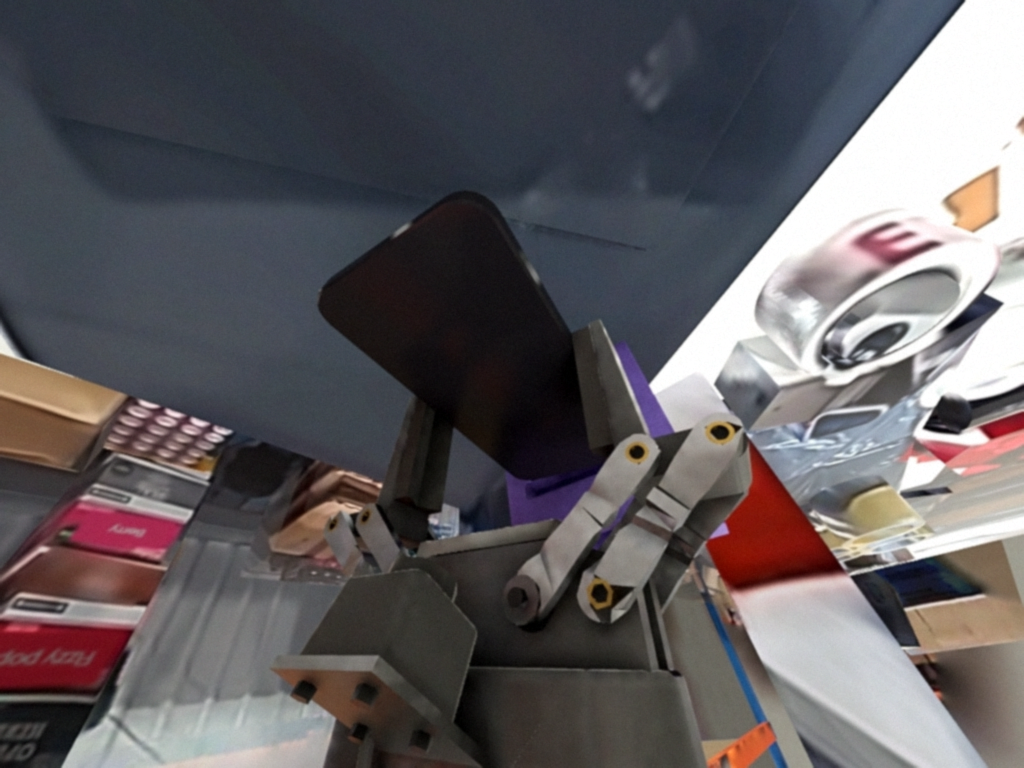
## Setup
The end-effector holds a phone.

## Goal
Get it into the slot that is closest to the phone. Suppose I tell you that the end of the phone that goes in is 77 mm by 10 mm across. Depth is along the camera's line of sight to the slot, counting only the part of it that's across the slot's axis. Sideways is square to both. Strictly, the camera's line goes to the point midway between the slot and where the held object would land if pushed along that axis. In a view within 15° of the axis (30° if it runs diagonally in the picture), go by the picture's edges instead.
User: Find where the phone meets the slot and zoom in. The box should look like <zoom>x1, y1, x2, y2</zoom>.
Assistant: <zoom>300, 130, 830, 660</zoom>
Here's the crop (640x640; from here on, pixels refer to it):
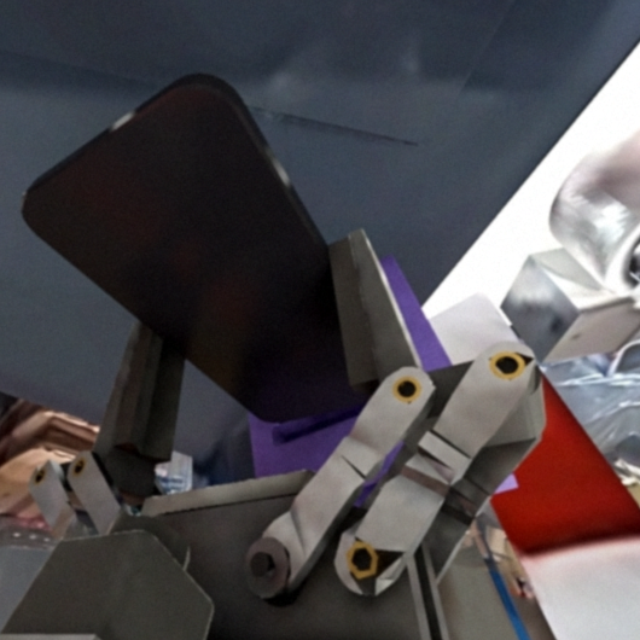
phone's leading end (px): (331,404)
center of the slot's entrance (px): (336,412)
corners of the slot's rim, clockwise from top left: (270,427), (403,375), (412,395), (274,447)
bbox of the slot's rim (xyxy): [270, 375, 412, 447]
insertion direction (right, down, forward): [0.52, 0.54, 0.66]
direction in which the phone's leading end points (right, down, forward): [0.51, 0.60, 0.62]
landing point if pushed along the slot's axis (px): (338,410)
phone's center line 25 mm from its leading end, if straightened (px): (310,383)
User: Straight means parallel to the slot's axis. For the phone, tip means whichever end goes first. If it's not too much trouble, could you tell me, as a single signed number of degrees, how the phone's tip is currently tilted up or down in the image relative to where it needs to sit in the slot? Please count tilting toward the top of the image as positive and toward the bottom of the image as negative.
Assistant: -3°
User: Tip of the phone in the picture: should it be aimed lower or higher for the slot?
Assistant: higher
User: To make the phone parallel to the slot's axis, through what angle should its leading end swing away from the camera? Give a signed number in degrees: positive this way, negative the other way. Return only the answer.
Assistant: 3
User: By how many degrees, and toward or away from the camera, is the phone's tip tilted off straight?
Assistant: 3 degrees, toward the camera.
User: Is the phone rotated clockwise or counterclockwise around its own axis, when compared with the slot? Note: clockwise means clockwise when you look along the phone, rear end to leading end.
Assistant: clockwise
